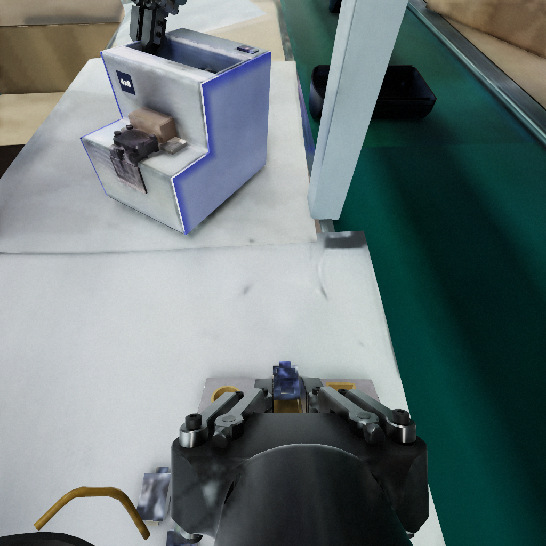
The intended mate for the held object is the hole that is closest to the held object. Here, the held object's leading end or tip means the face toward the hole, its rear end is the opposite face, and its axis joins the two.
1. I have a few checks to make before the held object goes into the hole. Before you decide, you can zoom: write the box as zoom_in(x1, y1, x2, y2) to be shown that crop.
zoom_in(240, 340, 340, 440)
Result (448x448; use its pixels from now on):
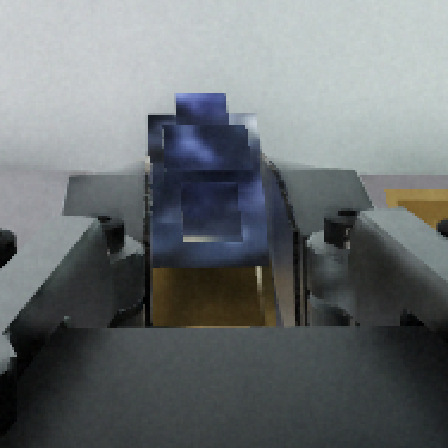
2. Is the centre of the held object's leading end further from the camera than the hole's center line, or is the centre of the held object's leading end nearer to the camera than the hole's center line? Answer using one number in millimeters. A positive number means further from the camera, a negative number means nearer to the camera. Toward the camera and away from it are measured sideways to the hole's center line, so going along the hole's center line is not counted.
-2
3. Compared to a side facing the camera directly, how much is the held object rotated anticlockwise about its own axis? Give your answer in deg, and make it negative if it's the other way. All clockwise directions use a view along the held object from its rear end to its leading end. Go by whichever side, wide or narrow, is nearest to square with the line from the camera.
5
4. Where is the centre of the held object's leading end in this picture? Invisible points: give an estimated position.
(204, 208)
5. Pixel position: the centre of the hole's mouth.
(202, 258)
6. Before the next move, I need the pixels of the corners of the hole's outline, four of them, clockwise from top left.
(146, 197), (254, 198), (265, 326), (145, 324)
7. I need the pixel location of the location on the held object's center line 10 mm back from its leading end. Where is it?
(206, 159)
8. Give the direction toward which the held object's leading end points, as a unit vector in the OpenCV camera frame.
[-0.01, 0.93, 0.36]
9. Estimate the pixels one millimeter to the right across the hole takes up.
5.7
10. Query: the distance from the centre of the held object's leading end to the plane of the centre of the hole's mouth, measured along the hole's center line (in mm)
14
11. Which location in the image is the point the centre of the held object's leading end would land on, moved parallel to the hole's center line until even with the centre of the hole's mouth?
(202, 269)
